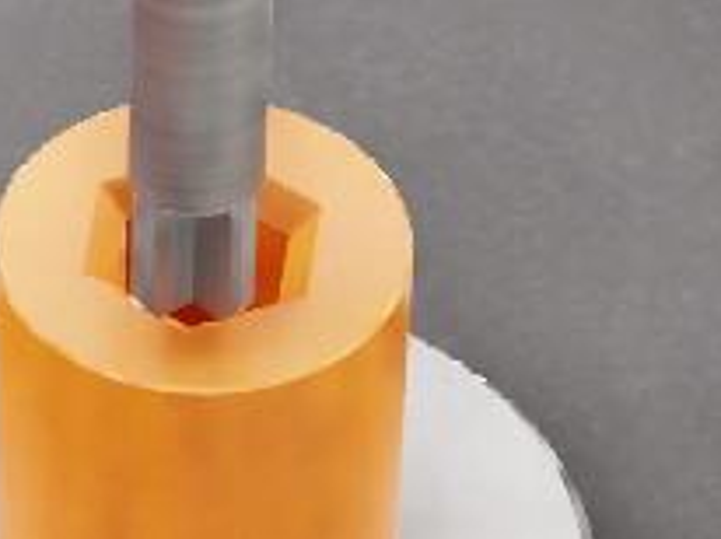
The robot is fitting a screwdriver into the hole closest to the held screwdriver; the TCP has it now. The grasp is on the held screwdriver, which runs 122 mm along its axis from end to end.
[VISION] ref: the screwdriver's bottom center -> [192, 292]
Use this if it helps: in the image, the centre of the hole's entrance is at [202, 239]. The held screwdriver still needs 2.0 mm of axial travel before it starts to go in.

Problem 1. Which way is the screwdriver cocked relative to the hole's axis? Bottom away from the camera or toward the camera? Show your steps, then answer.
If it were straight, the screwdriver would be seen about 45° from end-on
It's seen about 51° from end-on
Its top leans 51 - 45 = 6° away from the camera, so its bottom points toward the camera
=> toward
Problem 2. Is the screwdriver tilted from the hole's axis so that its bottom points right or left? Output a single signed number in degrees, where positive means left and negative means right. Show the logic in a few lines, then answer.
Bottom at [192, 292]
20 mm back along its center line: [200, 48]
If it were straight, that would be at [197, 71]
The difference has a component of 2.3 px right
At about 15.65 px/mm, that's 2.3 / 15.65 = 0.1 mm
Its top leans asin(0.1 / 20) = 0° that way
=> 0
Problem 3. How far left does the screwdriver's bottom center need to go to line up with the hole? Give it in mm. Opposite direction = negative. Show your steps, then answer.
Bottom at [192, 292], hole at [202, 239]
Gap along the axis ≈ 2.0 mm
Pushed straight in, it lands at [192, 313]
Its miss has a component of 8.5 px left
Scale that way ≈ 15.13 px/mm
Offset = 8.5 / 15.13 = 0.6 mm
=> -0.6
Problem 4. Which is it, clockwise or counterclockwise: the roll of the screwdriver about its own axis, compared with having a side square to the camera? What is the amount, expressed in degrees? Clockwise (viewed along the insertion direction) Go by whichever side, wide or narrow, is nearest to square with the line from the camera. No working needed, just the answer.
0°
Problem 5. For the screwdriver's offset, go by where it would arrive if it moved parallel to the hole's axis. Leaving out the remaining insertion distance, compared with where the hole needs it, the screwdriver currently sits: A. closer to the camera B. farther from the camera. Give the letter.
A
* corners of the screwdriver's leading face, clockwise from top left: [137, 254], [251, 258], [248, 330], [133, 326]
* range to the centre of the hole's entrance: 51.2 cm
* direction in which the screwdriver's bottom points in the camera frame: [-0.03, 0.79, 0.61]
